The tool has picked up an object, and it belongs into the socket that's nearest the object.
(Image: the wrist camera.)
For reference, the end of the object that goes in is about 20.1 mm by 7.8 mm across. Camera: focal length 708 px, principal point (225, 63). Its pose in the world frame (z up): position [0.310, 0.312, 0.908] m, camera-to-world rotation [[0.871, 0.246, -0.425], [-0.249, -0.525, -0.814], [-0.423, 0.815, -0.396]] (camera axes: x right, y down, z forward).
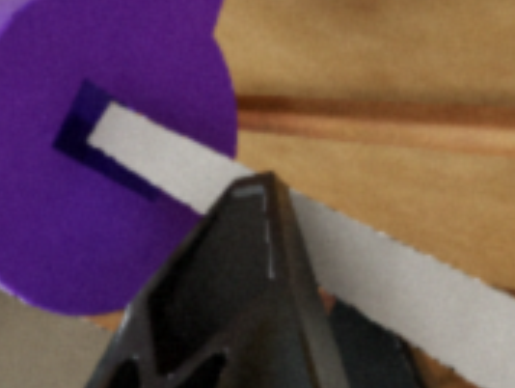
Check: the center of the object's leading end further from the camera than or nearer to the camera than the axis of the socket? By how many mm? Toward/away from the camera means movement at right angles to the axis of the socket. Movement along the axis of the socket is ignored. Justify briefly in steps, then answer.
Leading end at (140, 146), socket at (121, 143)
Gap along the axis ≈ 5.1 mm
Pushed straight in, it lands at (122, 143)
Its miss has a component of 1.4 px further from the camera
Scale that way ≈ 4.49 px/mm
Offset = 1.4 / 4.49 = 0.3 mm
Answer: 0.3 mm further
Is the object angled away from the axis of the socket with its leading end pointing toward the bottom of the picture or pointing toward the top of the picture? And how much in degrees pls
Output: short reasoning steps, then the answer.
Leading end at (140, 146)
50 mm back along its center line: (346, 261)
If it were straight, that would be at (389, 188)
The difference has a component of 78.2 px toward the bottom of the picture
At about 8.4 px/mm, that's 78.2 / 8.4 = 9.3 mm
Its back end leans asin(9.3 / 50) = 11° that way, so its leading end points toward the top of the picture
Answer: 11° up
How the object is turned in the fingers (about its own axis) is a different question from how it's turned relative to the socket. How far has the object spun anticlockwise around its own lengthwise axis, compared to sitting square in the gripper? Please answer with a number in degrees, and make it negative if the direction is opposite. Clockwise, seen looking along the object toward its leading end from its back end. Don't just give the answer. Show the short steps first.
Across its leading end, its midline runs from (128, 166) to (151, 127)
Square in the fingers, that would run from (126, 164) to (153, 128)
So it's rolled about 7° anticlockwise
Answer: 7
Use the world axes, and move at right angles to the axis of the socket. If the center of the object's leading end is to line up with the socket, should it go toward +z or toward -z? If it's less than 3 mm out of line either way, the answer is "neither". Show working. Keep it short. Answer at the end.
Move toward the bottom of the picture ≈ 0.0 mm, along [0.16, -0.36, 0.92]
Move further from the camera ≈ -0.3 mm, along [0.36, -0.84, -0.39]
z: 0.0 × 0.92 + -0.3 × -0.39 = 0.1 mm
Answer: neither
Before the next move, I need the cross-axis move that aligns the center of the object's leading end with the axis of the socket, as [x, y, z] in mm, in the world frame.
[-0.1, 0.3, 0.1]
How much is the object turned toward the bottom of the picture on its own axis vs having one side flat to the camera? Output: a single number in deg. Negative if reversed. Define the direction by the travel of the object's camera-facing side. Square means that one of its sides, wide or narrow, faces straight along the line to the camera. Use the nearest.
-2
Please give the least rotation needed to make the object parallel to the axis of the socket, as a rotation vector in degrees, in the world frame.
[-5, 11, -1]
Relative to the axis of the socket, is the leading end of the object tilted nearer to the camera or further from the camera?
Further
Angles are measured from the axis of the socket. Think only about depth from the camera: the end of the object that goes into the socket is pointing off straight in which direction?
Away from the camera
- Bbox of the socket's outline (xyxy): [51, 77, 181, 203]
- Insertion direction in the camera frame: [-0.70, -0.02, 0.71]
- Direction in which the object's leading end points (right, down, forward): [-0.58, -0.18, 0.79]
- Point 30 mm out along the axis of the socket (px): (241, 163)
